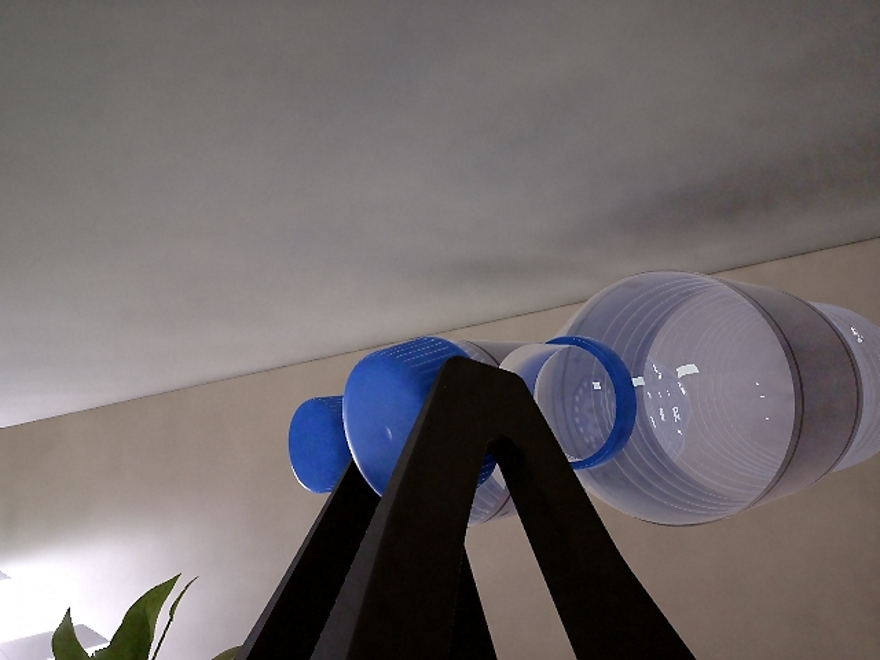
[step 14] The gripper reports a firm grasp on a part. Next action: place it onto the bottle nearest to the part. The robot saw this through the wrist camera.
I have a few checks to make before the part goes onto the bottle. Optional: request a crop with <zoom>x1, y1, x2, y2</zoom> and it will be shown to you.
<zoom>310, 240, 670, 600</zoom>
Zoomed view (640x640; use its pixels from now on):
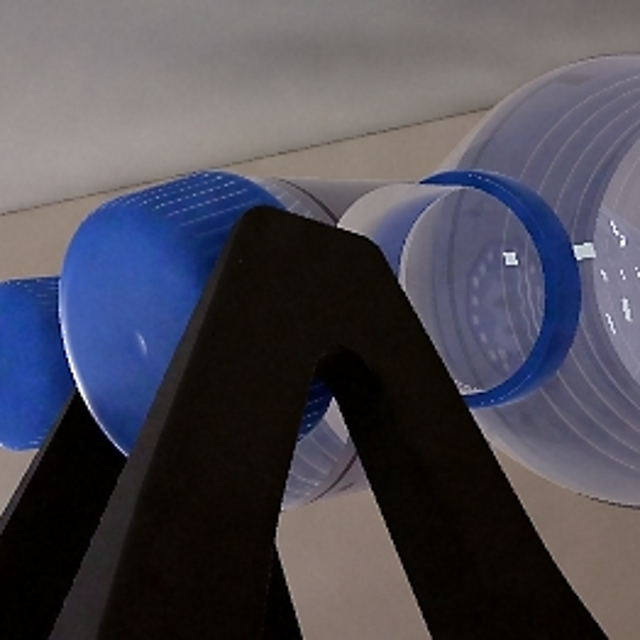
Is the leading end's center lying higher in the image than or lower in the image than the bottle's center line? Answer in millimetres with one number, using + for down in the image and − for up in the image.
0.6
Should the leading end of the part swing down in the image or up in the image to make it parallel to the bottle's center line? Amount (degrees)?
Down, 12.3°
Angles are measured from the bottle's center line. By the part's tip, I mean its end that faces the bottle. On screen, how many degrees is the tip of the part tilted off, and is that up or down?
12.3°, up
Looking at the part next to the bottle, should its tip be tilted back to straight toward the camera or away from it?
Its tip should be tilted back away from the camera.
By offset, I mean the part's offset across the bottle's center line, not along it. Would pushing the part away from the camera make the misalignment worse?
Yes
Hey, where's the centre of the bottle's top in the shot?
(400, 292)
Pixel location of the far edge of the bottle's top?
(320, 298)
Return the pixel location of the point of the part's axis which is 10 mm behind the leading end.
(162, 336)
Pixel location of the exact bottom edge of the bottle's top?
(410, 404)
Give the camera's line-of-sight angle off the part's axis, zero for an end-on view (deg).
51.5°
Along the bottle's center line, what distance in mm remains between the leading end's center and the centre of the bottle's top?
25.1 mm
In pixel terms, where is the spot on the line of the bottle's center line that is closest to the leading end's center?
(247, 303)
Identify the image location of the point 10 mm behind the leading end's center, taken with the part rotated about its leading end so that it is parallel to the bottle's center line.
(162, 314)
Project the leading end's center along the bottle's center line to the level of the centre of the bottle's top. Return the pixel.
(389, 298)
